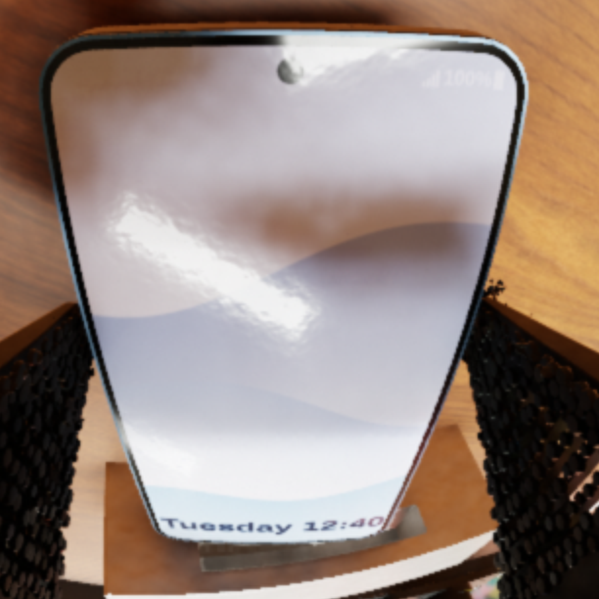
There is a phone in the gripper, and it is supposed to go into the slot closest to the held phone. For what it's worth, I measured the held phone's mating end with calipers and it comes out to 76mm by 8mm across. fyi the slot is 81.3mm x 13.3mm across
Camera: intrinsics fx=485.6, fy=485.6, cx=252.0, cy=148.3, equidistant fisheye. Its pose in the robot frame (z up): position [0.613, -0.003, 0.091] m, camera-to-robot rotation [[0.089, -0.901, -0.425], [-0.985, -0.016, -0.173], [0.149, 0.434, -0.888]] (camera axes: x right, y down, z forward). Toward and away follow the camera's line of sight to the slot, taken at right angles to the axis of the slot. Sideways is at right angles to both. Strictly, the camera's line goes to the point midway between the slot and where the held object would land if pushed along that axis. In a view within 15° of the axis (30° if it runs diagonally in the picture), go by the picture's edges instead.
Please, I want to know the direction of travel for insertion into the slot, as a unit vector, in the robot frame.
[-1.00, 0.00, 0.00]

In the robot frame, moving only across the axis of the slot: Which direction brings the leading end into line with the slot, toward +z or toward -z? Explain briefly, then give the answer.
Move to the right ≈ 15.8 mm, along [0.00, -0.82, 0.58]
Move further from the camera ≈ 6.0 mm, along [0.00, -0.58, -0.82]
z: 15.8 × 0.58 + 6.0 × -0.82 = 4.2 mm
So: +z

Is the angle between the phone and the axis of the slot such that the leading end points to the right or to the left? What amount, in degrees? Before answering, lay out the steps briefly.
Leading end at (270, 534)
50 mm back along its center line: (274, 465)
If it were straight, that would be at (293, 474)
The difference has a component of 20.7 px to the left
At about 3.76 px/mm, that's 20.7 / 3.76 = 5.5 mm
Its rear end leans asin(5.5 / 50) = 6° that way, so its leading end points to the right
So: right, 6°

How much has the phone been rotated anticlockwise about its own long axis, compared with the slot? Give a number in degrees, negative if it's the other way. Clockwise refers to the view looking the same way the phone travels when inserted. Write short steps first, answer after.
Across its leading end, its midline runs from (171, 530) to (368, 529)
Matched to the slot, that would run from (171, 544) to (365, 516)
So it's rolled about 10° clockwise
So: -10

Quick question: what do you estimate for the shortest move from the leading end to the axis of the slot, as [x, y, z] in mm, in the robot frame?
[0.0, -16.4, 4.3]

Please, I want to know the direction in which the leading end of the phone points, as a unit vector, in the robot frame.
[-0.99, -0.08, 0.07]

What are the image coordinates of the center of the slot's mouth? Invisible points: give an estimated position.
(317, 541)

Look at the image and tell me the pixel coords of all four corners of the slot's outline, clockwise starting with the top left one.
(197, 538), (416, 504), (427, 532), (201, 572)

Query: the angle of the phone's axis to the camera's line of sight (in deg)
23°

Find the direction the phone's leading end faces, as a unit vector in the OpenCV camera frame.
[0.00, 0.93, 0.37]

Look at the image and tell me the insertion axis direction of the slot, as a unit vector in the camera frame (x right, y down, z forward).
[-0.09, 0.90, 0.43]

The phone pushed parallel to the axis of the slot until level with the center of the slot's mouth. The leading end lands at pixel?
(269, 538)

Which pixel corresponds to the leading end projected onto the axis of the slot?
(320, 538)
